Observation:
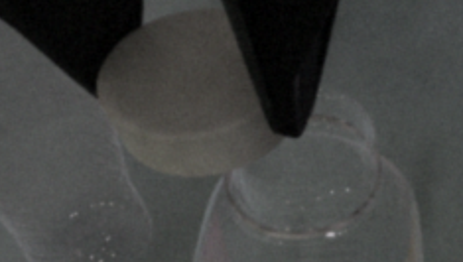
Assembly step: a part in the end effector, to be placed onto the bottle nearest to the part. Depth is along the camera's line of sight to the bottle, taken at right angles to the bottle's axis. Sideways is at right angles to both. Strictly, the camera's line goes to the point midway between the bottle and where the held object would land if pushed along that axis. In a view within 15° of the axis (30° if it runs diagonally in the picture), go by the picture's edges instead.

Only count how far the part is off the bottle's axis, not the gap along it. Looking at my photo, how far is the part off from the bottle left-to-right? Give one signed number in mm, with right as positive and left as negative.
-20 mm
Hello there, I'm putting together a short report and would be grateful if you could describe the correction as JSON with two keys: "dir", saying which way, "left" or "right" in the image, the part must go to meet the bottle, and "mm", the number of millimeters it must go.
{"dir": "right", "mm": 20}
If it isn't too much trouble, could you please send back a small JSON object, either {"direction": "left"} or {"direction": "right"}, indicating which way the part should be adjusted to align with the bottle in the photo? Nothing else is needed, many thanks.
{"direction": "right"}
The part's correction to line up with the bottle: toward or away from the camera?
Toward
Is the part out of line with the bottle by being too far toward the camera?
No
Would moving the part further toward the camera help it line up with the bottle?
Yes
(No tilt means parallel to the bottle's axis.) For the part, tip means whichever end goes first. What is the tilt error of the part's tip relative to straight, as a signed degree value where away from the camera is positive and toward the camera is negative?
+4°
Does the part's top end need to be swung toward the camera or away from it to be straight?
The top end needs to be swung away from the camera.
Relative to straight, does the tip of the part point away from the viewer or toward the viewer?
away
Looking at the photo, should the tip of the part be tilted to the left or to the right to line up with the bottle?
To the left.
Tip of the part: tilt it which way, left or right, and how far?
4° to the left
